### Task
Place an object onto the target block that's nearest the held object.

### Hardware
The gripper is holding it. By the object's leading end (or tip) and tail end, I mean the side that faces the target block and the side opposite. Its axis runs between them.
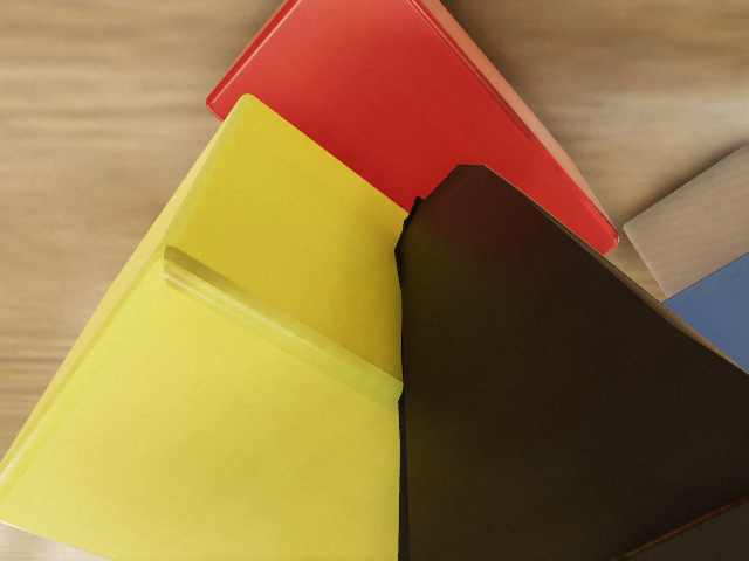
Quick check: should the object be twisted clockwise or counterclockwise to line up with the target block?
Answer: clockwise

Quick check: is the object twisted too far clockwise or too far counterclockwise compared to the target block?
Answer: counterclockwise

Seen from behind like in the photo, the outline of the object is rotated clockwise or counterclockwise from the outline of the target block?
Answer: counterclockwise

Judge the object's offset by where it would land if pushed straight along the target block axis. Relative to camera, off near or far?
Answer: Far

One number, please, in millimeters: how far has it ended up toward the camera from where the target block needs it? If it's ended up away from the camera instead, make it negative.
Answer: -8.6 mm

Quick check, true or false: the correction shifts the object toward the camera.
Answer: True

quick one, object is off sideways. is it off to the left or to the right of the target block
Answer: to the left

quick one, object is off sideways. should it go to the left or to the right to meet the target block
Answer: to the right

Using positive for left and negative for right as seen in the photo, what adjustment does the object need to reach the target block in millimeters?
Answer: -6.6 mm

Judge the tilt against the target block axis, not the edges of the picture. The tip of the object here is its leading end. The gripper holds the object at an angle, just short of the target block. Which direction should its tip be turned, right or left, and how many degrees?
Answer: Right, 1.5 degrees

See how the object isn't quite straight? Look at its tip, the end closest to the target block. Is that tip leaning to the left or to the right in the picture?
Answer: Left
